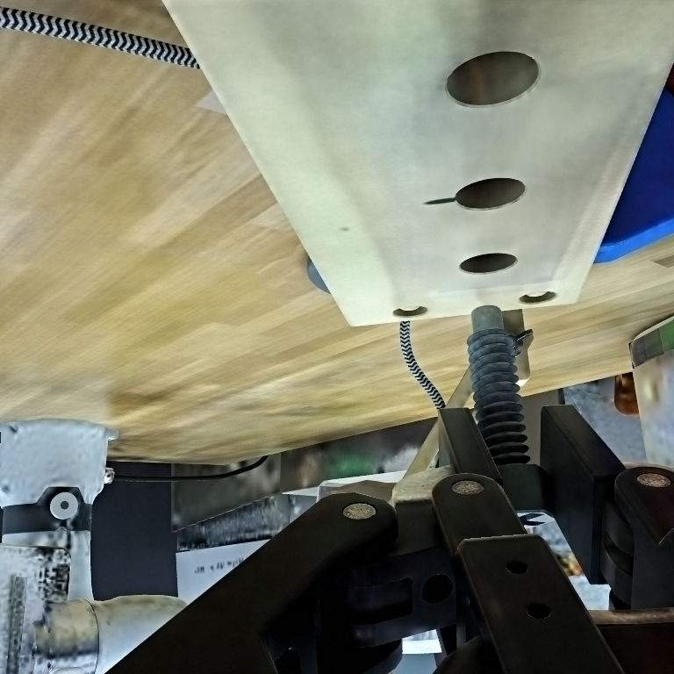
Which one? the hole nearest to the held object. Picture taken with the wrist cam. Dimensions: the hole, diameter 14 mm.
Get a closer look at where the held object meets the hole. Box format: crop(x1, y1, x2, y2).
crop(340, 190, 620, 470)
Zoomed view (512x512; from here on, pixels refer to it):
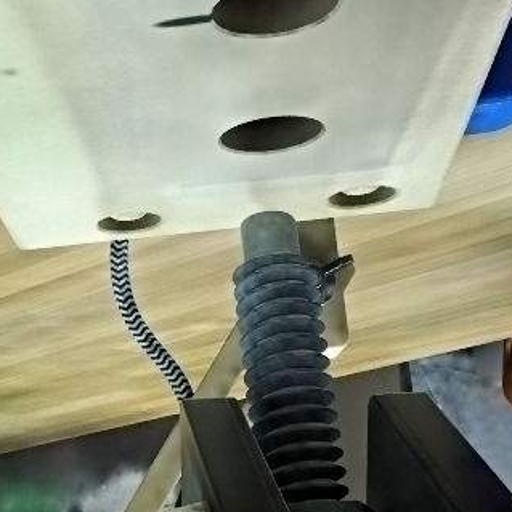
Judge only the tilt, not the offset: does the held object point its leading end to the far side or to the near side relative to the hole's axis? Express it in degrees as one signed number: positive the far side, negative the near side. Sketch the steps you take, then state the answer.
If it were straight, the held object would be seen about 73° from end-on
It's seen about 63° from end-on
Its back end leans 73 - 63 = 10° to the near side, so its leading end points to the far side
Answer: 10
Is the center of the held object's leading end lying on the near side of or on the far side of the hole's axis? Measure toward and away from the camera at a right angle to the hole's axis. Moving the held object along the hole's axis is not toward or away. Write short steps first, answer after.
Leading end at x=267, y=221, hole at x=271, y=135
Gap along the axis ≈ 13.4 mm
Pushed straight in, it lands at x=256, y=129
Its miss has a component of 8.4 px to the near side
Scale that way ≈ 2.53 px/mm
Offset = 8.4 / 2.53 = 3.3 mm
Answer: Near side
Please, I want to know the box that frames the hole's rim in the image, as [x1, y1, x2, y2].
[221, 116, 323, 153]
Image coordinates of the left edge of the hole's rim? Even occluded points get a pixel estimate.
x=220, y=142
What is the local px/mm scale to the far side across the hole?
2.5
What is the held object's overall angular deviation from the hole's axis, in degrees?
10°
